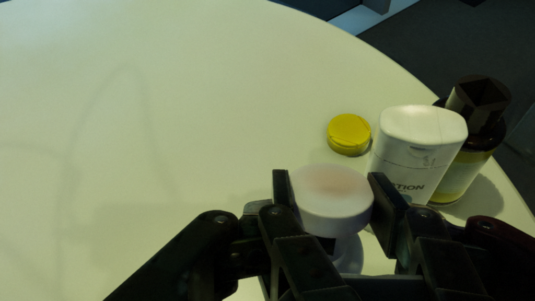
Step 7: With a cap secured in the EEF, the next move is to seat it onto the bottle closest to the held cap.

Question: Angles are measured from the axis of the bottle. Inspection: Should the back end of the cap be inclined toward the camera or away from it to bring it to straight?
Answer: The back end should be inclined 21° toward the camera.

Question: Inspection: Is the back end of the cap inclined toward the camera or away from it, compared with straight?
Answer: The back end is inclined 21° away from the camera.

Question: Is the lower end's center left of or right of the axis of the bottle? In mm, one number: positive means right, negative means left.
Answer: +3.5
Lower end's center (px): (326, 207)
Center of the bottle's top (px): (316, 232)
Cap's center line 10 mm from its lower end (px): (328, 190)
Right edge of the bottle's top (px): (350, 237)
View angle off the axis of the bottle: 25°
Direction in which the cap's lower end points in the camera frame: [-0.01, 0.85, 0.53]
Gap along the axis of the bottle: 27.7 mm
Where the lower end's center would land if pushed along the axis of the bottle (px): (323, 232)
